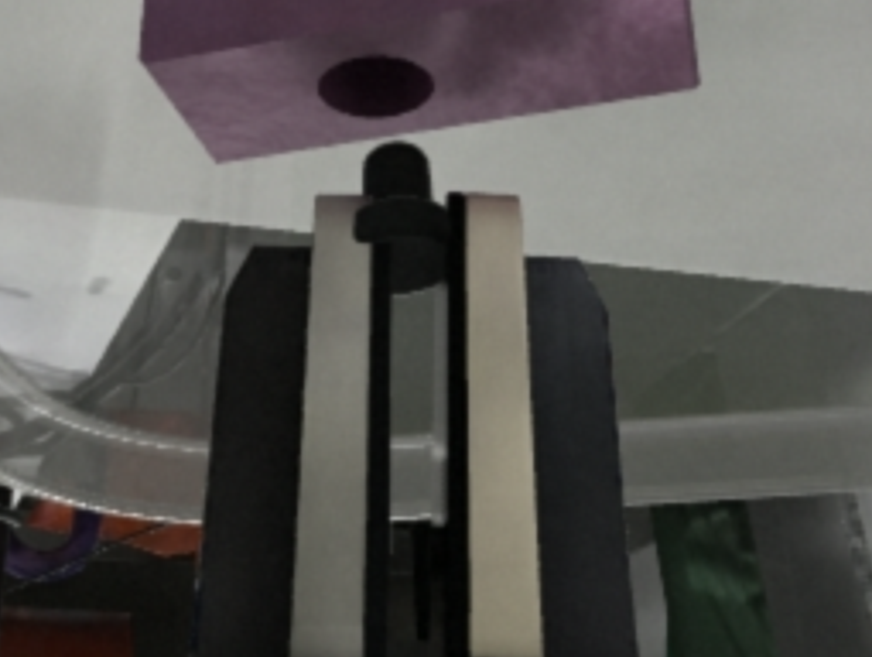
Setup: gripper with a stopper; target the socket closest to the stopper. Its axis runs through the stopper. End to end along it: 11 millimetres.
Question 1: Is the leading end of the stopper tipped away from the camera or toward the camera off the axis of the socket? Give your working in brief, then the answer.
Leading end at (395, 158)
10 mm back along its center line: (400, 253)
If it were straight, that would be at (401, 264)
The difference has a component of 9.1 px toward the camera
At about 5.0 px/mm, that's 9.1 / 5.0 = 1.8 mm
Its tail end leans asin(1.8 / 10) = 10° that way, so its leading end points away from the camera
Answer: away
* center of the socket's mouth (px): (375, 88)
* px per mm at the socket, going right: 10.7
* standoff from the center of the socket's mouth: 7.4 mm
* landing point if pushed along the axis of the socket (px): (391, 87)
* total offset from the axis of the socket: 1.5 mm
